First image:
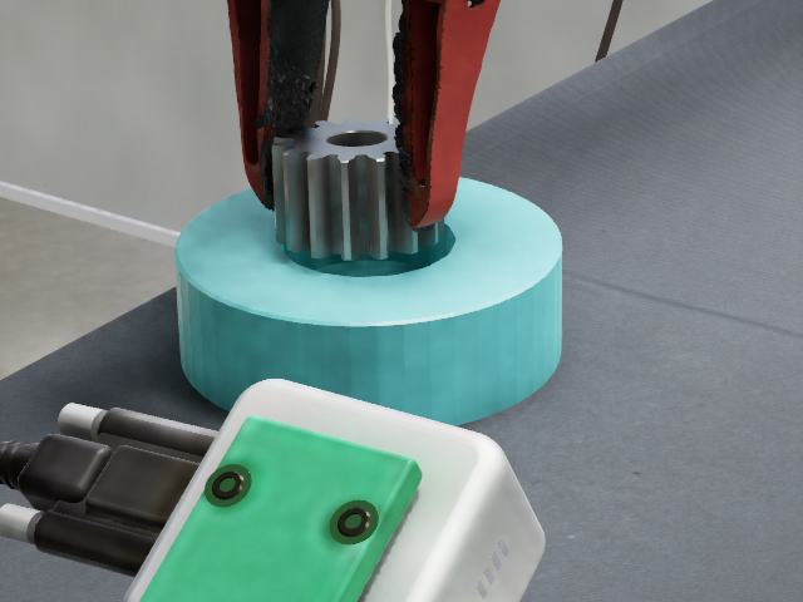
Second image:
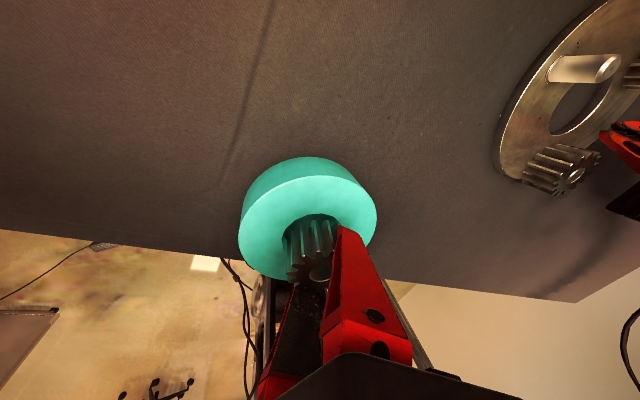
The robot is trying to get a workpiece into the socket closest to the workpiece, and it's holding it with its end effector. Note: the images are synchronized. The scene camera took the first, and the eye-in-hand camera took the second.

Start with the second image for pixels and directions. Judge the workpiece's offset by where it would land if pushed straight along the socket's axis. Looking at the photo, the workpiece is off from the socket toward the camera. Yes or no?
No
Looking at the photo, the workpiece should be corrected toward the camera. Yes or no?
Yes
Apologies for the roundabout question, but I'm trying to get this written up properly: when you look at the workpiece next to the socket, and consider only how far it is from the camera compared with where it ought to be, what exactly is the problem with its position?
It's too far from the camera
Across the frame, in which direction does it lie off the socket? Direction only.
right
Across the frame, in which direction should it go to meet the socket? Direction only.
left
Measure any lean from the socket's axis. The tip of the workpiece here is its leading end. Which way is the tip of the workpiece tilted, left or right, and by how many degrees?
Right, 7 degrees
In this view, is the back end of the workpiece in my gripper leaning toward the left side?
Yes
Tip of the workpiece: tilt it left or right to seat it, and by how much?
Left by 7°
